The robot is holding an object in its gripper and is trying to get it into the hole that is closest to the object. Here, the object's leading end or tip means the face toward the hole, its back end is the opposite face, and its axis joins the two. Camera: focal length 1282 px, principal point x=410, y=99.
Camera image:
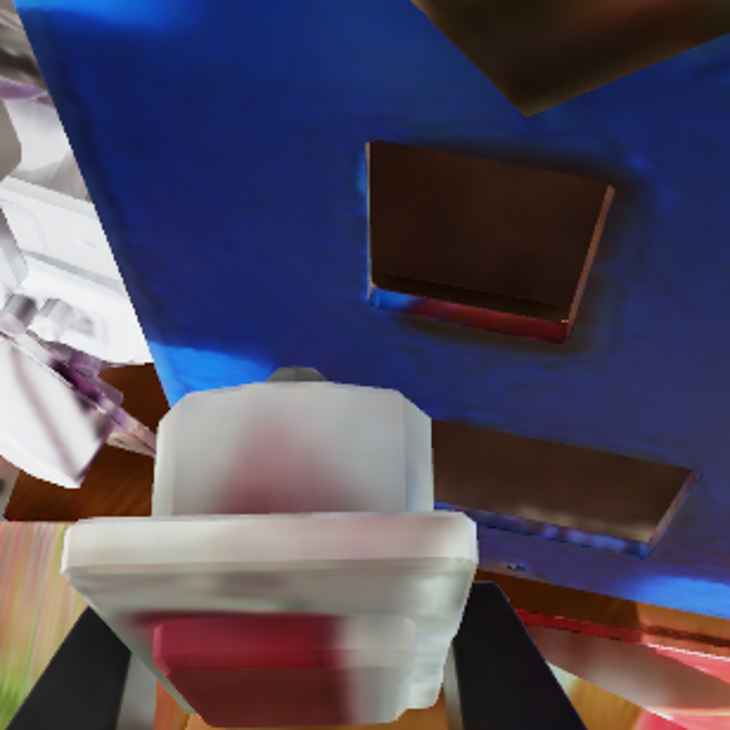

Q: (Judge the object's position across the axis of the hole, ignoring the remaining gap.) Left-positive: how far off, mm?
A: 11.9 mm
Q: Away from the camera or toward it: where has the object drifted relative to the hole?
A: Toward it
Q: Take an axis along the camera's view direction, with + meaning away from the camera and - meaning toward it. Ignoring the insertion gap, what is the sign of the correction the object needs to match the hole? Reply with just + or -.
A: +
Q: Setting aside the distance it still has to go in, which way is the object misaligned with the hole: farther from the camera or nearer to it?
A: Nearer
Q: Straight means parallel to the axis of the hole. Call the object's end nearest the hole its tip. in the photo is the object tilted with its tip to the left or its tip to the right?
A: left
